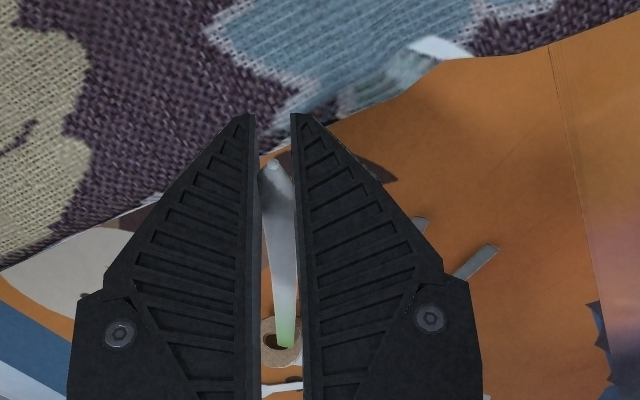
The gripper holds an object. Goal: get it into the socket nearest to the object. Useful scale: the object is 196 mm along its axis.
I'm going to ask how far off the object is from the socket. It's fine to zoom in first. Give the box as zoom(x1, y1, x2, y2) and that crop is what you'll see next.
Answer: zoom(230, 300, 330, 400)
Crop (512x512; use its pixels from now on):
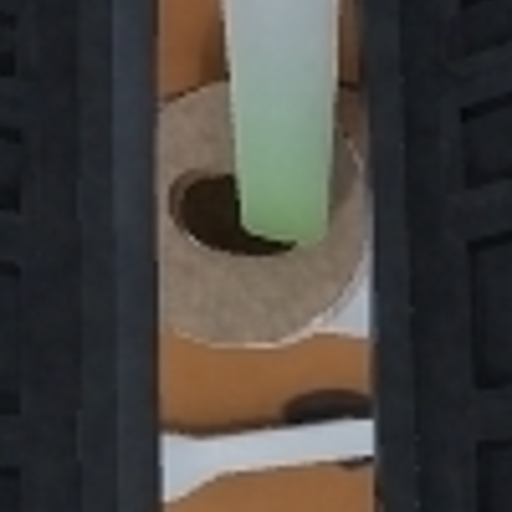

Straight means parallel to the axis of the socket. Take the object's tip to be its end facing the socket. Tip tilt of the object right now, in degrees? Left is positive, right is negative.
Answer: +2°

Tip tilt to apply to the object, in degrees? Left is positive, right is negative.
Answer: -2°

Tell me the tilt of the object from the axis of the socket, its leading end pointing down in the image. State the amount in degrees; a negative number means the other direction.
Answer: 8

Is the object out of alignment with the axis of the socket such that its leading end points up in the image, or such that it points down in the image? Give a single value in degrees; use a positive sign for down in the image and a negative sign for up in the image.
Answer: 8

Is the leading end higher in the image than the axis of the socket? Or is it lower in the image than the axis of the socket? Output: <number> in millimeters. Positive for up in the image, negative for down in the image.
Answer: -1.7

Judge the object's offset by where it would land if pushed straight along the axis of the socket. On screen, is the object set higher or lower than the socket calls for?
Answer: lower

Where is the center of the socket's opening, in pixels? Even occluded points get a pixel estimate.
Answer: (238, 211)

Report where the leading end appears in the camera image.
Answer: (283, 229)

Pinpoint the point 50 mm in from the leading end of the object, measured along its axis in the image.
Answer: (276, 120)

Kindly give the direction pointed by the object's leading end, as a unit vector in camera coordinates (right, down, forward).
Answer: [-0.04, 0.41, 0.91]

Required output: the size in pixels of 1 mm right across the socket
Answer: 10.0

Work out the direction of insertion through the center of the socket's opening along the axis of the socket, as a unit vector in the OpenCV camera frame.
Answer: [0.00, 0.28, 0.96]

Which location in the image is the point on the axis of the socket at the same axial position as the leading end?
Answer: (237, 211)

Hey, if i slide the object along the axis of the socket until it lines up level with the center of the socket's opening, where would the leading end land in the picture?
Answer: (284, 229)

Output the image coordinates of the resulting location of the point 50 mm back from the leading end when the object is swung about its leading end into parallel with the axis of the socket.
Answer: (248, 204)
